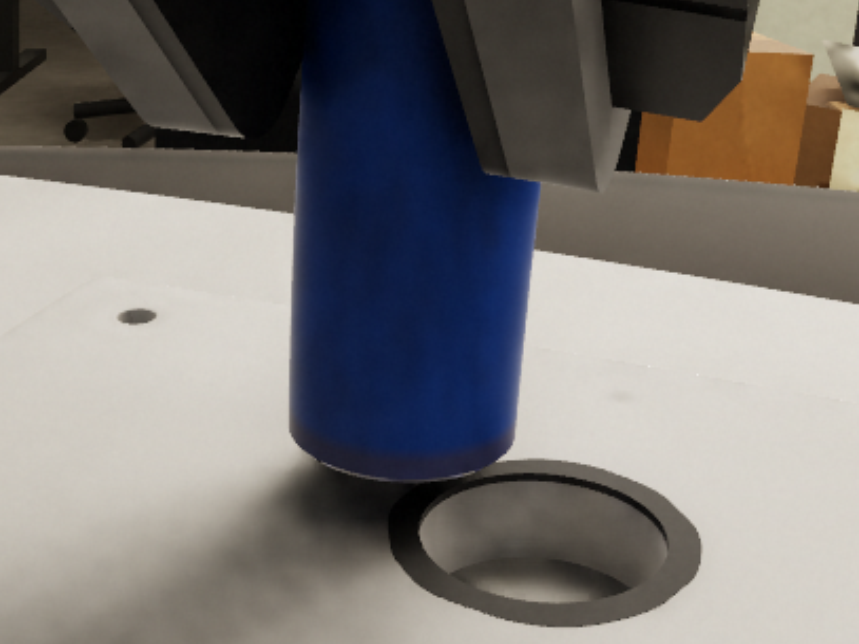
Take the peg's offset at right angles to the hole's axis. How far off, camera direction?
7 mm too far from the camera.
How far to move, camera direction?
7 mm toward the camera.
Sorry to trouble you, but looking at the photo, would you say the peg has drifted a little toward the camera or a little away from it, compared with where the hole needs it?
away
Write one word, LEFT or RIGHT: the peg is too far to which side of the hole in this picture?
LEFT
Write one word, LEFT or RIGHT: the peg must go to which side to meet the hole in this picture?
RIGHT
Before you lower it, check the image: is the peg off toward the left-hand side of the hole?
Yes
